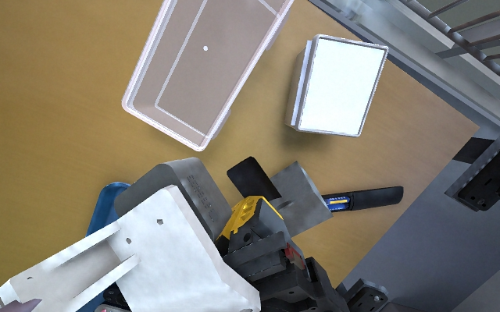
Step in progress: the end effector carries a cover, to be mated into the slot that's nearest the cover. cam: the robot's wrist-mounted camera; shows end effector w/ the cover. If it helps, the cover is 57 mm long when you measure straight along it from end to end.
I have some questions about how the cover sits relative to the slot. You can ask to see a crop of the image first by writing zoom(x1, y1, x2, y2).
zoom(210, 130, 330, 250)
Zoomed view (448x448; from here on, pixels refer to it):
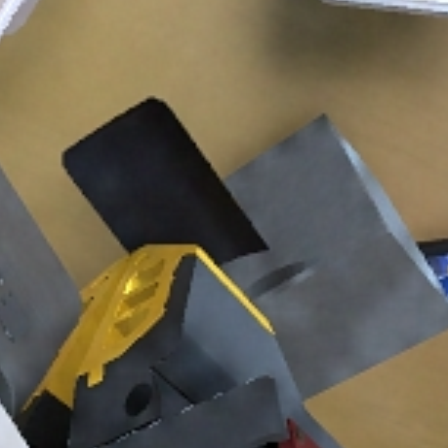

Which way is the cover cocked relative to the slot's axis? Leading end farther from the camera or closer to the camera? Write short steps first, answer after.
If it were straight, the cover would be seen about 57° from end-on
It's seen about 62° from end-on
Its back end leans 62 - 57 = 5° farther from the camera, so its leading end points closer to the camera
=> Closer

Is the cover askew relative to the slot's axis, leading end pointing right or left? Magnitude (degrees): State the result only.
Left, 6°

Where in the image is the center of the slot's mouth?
(266, 283)

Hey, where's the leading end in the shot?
(216, 271)

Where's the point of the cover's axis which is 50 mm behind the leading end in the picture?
(120, 141)

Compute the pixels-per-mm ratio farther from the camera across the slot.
2.1

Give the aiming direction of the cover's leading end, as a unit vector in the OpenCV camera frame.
[0.57, 0.80, 0.18]

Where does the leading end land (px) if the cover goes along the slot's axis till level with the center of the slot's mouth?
(246, 302)
